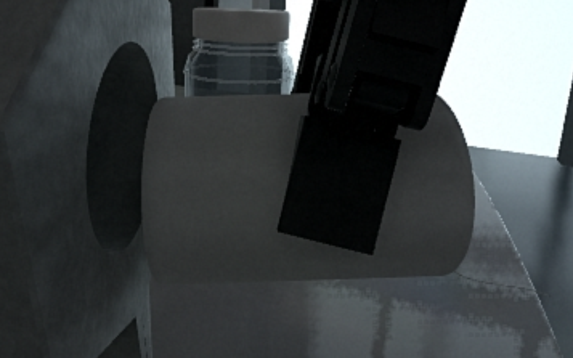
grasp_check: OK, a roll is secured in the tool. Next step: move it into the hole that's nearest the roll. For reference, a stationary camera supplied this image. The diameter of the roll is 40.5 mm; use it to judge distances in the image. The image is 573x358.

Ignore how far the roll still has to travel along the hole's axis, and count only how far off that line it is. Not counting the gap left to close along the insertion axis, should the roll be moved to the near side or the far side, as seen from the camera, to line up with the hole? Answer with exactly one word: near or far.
near
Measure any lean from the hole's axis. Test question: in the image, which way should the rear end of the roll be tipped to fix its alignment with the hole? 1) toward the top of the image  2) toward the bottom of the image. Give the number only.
2
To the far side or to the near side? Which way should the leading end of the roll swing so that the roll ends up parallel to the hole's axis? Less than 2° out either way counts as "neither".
far side
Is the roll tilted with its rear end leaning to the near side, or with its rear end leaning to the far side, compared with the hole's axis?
far side
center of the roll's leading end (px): (160, 188)
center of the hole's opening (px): (130, 145)
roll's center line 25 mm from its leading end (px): (271, 184)
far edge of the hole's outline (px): (157, 151)
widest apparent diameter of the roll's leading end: 187 px
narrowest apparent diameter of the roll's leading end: 34 px
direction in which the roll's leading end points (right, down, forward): [-1.00, 0.03, -0.02]
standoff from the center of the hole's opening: 4.4 mm
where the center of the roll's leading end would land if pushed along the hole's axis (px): (140, 186)
